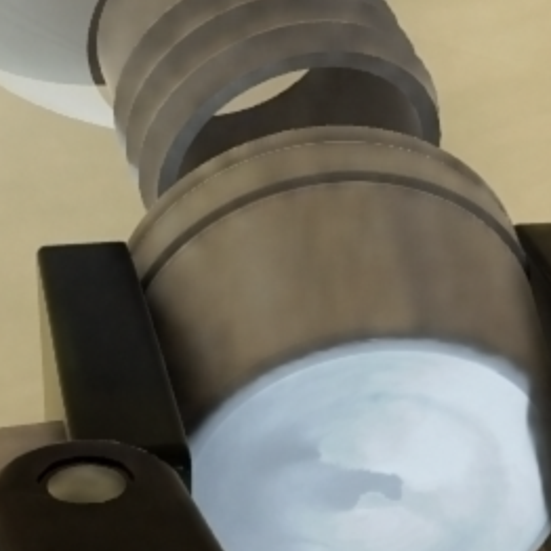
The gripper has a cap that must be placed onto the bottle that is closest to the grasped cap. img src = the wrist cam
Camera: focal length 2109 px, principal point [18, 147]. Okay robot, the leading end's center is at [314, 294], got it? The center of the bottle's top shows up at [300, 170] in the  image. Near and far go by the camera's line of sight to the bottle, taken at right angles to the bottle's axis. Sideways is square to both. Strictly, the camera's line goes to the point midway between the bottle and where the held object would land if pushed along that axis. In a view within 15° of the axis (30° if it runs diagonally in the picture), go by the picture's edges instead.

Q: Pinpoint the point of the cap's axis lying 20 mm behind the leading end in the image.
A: [361, 465]
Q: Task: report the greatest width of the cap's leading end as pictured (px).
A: 414 px
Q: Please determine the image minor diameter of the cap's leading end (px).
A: 319 px
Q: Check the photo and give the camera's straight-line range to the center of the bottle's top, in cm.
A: 18.0 cm
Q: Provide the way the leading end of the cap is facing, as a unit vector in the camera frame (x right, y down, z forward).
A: [-0.05, -0.56, 0.83]
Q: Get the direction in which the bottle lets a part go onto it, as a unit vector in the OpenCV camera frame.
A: [-0.21, -0.63, 0.75]
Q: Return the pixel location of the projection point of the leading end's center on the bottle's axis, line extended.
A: [353, 280]
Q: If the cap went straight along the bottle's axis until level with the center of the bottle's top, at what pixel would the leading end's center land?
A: [263, 183]
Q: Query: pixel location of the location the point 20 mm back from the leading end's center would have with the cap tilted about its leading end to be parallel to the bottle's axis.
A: [401, 481]
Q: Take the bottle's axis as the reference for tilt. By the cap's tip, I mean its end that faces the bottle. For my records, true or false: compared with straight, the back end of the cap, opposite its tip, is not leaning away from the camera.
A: True
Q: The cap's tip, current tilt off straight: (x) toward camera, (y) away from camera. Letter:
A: y
